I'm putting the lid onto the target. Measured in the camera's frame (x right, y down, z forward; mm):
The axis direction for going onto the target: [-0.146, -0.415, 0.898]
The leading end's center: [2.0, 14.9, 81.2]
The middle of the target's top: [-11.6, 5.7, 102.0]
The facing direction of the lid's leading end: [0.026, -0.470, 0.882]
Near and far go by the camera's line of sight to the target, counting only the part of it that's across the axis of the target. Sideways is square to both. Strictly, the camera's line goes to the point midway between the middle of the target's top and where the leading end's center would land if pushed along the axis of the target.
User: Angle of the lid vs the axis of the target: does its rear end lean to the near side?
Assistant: no

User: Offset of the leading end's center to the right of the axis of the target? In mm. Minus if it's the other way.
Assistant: 10

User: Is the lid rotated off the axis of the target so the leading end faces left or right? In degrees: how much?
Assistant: right, 10 degrees
